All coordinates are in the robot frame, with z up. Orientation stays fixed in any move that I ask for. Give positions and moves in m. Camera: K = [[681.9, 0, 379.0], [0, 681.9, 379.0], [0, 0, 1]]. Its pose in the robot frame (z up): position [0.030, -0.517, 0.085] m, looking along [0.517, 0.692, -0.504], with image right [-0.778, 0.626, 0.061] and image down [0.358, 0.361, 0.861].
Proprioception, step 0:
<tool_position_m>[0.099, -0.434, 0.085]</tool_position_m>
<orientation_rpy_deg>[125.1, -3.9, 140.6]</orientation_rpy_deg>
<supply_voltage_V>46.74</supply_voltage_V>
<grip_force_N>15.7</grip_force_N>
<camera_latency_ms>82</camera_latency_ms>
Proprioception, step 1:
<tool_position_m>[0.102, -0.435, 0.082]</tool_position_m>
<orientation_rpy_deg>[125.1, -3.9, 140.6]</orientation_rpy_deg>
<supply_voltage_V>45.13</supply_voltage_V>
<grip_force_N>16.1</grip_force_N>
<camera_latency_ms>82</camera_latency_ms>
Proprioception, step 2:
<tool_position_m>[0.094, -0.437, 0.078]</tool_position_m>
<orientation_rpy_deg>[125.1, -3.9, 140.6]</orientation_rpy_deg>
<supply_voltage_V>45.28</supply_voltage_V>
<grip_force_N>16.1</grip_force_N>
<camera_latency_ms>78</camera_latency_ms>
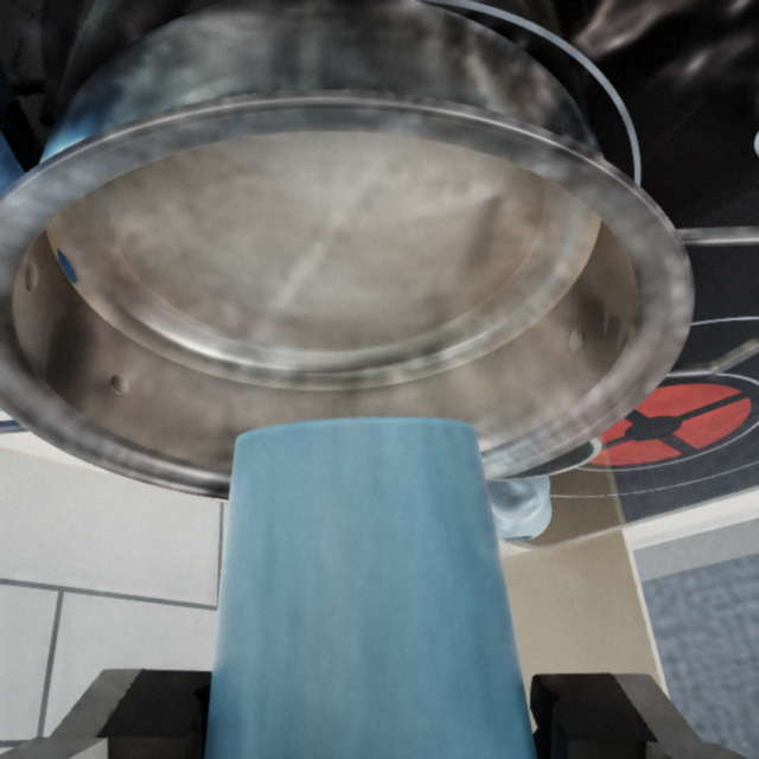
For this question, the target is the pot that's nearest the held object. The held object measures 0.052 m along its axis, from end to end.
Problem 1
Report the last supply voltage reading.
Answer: 45.28 V
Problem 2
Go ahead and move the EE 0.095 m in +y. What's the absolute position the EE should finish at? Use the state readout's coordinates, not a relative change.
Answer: [0.094, -0.342, 0.078]
